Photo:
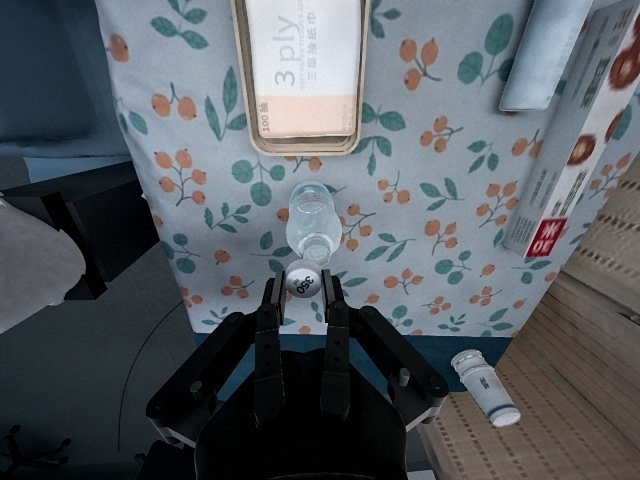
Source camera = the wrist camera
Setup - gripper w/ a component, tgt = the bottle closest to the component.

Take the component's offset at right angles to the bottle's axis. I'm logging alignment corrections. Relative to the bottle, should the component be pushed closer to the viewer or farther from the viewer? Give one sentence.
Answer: It should be pushed closer to the viewer.

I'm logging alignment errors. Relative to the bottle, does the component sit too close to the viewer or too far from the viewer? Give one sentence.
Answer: It sits too far from the viewer.

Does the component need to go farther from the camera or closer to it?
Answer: Closer to the camera, by 11.2 mm.

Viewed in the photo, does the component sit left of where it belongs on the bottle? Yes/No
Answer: Yes

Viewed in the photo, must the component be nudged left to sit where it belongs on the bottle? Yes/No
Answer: No
